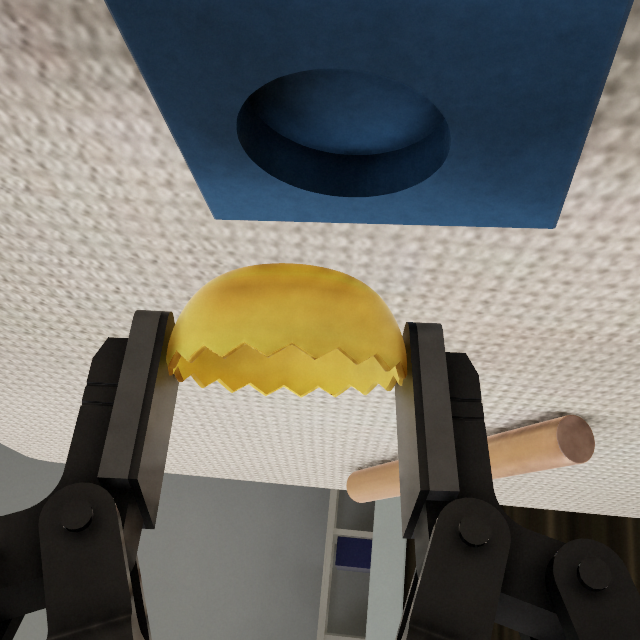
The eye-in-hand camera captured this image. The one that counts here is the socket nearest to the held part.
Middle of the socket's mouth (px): (342, 141)
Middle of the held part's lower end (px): (291, 280)
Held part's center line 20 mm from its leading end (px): (287, 375)
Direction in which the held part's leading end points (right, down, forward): [0.03, -0.97, 0.24]
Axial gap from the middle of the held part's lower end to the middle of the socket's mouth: 35.0 mm
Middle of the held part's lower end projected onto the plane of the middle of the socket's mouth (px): (308, 138)
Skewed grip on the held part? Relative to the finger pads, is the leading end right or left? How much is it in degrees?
0 deg
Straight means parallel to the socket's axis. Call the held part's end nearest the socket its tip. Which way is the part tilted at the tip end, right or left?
Left
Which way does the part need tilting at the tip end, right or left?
Right
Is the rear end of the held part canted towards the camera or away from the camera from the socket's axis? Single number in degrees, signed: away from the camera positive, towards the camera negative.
7
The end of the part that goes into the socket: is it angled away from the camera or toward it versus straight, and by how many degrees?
Toward the camera, 7°
